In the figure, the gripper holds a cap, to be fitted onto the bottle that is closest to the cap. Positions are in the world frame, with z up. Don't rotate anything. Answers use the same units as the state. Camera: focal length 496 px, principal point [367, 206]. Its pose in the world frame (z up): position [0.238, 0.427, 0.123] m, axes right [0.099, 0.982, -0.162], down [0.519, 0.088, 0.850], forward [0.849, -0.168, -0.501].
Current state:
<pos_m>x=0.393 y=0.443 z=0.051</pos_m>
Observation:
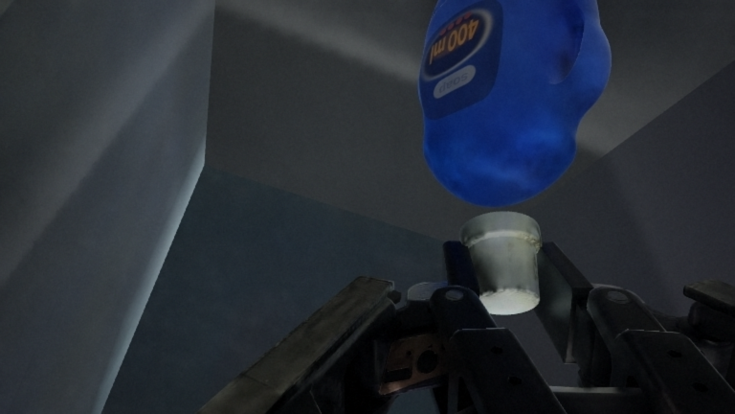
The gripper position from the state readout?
x=0.393 y=0.443 z=0.051
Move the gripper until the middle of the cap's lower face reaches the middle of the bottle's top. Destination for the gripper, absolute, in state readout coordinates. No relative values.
x=0.393 y=0.443 z=0.037
